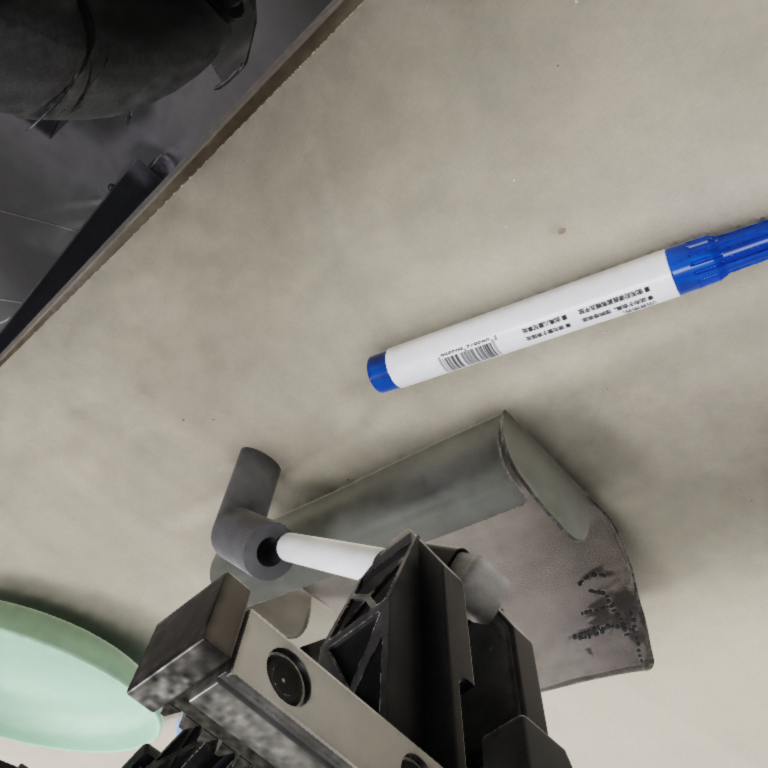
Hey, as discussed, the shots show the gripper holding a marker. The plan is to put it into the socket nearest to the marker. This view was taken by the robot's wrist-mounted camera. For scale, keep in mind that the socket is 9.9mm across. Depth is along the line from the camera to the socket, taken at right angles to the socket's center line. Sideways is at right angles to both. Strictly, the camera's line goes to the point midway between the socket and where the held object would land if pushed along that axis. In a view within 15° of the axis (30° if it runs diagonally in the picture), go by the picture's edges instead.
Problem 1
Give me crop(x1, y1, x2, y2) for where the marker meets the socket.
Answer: crop(240, 480, 350, 590)
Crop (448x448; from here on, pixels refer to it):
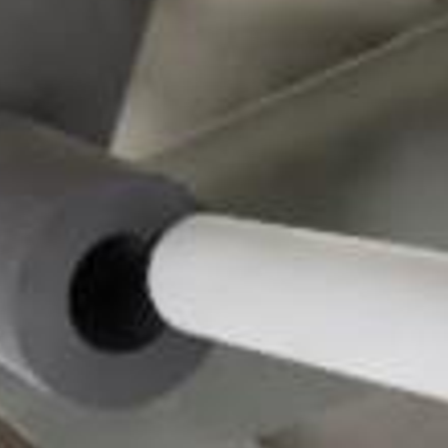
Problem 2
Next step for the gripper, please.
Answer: Tilt the marker's back end 5° down in the image and 6° farther from the camera, pivoting on its leading end. Move the marker 3.6 mm down in the image and 1.9 mm closer to the camera. Then push it straight in.
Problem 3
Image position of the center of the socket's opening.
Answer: (125, 292)
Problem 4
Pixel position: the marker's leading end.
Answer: (178, 268)
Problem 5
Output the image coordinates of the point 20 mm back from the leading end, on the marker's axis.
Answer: (274, 288)
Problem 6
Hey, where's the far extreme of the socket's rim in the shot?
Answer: (173, 317)
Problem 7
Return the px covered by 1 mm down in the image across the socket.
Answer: 12.8
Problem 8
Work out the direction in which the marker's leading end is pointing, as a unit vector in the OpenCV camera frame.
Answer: [-0.48, 0.12, 0.87]
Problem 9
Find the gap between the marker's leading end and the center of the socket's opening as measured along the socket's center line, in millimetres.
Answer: 2.7
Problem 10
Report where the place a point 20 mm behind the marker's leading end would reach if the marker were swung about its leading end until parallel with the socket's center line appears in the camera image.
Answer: (286, 320)
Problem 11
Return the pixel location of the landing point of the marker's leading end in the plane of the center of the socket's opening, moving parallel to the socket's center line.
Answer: (164, 261)
